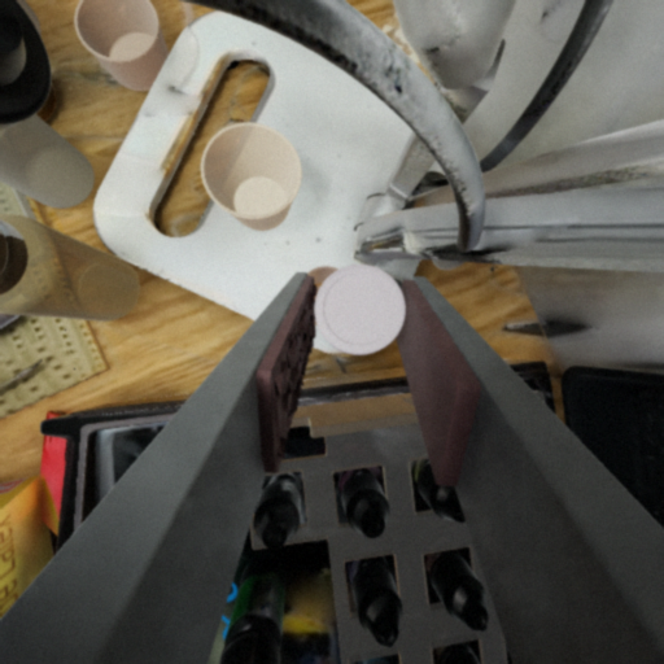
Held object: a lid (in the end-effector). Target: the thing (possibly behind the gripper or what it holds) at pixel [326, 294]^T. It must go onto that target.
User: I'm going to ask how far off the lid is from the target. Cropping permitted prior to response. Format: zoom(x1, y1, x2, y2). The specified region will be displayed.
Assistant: zoom(270, 250, 460, 440)
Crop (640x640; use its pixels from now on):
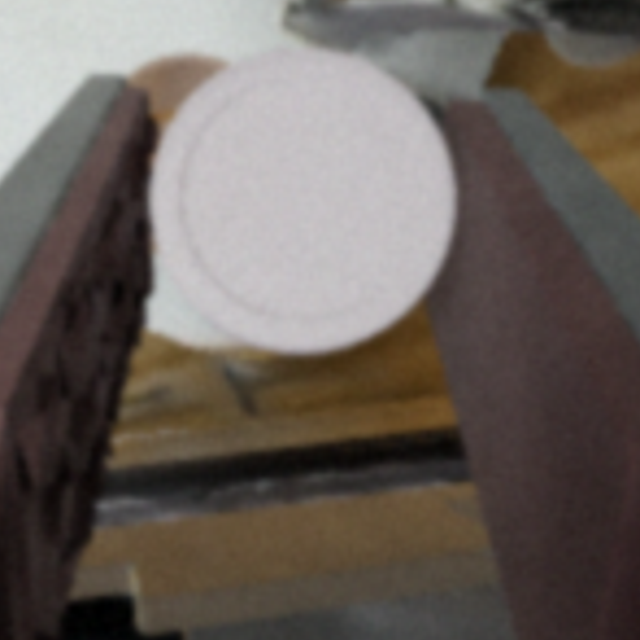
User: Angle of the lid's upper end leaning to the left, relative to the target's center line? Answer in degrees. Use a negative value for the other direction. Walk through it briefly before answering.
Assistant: Bottom at (299, 207)
10 mm back along its center line: (306, 185)
If it were straight, that would be at (322, 195)
The difference has a component of 16.4 px to the left
At about 13.76 px/mm, that's 16.4 / 13.76 = 1.2 mm
Its upper end leans asin(1.2 / 10) = 7° that way, so its bottom points to the right
Answer: 7
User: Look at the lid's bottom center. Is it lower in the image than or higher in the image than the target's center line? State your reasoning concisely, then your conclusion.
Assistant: Bottom at (299, 207), target at (190, 148)
Gap along the axis ≈ 33.4 mm
Pushed straight on, it lands at (248, 235)
Its miss has a component of 86.5 px toward the bottom of the picture
Scale that way ≈ 8.98 px/mm
Offset = 86.5 / 8.98 = 9.6 mm
Answer: lower
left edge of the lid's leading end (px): (153, 209)
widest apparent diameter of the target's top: 194 px
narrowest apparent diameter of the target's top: 187 px
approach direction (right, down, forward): [-0.09, 0.03, 1.00]
